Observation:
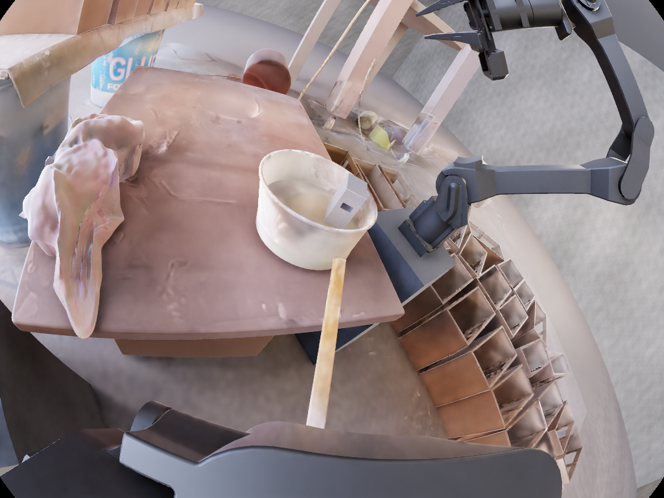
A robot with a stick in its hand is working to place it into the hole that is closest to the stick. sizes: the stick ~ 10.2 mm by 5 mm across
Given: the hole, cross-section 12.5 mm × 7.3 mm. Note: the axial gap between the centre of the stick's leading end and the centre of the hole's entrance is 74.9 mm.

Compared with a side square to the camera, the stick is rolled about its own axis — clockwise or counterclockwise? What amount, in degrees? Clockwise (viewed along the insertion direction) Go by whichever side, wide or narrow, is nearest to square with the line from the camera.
Unclear from this view: probably between 31 degrees clockwise and 2 degrees clockwise. A closer look or another angle would help.
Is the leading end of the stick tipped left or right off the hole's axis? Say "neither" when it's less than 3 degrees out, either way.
neither
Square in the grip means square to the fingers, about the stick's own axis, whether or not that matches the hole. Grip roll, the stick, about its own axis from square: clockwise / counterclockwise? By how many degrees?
Can't tell exactly from this view: probably between 14 degrees clockwise and 15 degrees counterclockwise. I'd look again from closer, or from another side.
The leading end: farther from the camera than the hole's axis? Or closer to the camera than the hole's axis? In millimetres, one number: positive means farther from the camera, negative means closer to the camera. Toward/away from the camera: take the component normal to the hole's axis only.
0.0
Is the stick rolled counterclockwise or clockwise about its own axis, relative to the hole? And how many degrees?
Unclear from this view: probably between 0 degrees and 29 degrees counterclockwise. A closer look or another angle would help.
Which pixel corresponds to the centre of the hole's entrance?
x=346, y=207
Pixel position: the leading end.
x=339, y=259
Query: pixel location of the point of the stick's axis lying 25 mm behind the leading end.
x=336, y=282
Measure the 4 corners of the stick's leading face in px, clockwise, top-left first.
x=334, y=255, x=346, y=259, x=344, y=263, x=333, y=259
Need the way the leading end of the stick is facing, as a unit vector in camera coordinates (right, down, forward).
[0.12, -0.67, 0.73]
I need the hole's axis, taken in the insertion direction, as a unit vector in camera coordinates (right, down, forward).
[0.12, -0.68, 0.72]
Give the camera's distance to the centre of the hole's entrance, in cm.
28.6 cm
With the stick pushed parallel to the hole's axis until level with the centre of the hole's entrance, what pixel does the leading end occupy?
x=347, y=207
